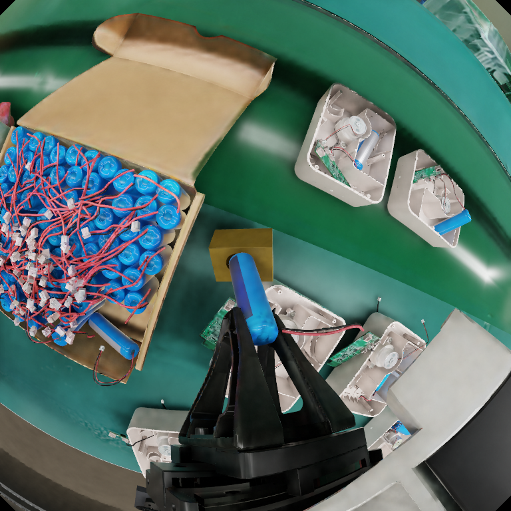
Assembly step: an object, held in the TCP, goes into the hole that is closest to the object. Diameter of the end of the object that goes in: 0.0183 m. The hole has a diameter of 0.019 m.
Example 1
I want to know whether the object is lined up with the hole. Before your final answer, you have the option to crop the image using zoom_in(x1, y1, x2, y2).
zoom_in(170, 250, 290, 370)
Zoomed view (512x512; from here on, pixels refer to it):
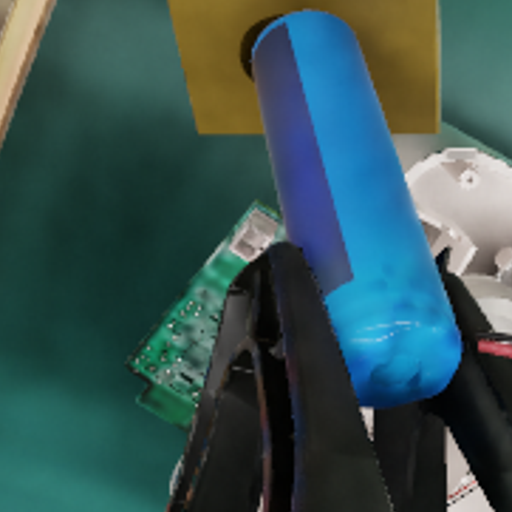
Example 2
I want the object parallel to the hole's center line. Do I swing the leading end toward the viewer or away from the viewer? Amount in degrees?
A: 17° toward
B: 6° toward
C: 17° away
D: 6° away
B
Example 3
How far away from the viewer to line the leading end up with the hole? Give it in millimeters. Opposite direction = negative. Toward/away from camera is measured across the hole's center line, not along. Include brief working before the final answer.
Leading end at x=304, y=52, hole at x=293, y=58
Gap along the axis ≈ 2.9 mm
Pushed straight in, it lands at x=306, y=41
Its miss has a component of 18.3 px toward the viewer
Scale that way ≈ 4.46 px/mm
Offset = 18.3 / 4.46 = 4.1 mm
So: 4.1
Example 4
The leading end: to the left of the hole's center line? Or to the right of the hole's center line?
right
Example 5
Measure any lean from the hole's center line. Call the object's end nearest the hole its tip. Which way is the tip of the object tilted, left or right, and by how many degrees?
Left, 15 degrees
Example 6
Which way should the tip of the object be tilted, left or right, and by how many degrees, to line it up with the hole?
Right, 15 degrees
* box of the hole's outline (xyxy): [239, 14, 348, 98]
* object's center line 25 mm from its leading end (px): x=332, y=152
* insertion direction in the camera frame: [0.06, -0.62, 0.78]
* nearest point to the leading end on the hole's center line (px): x=291, y=69
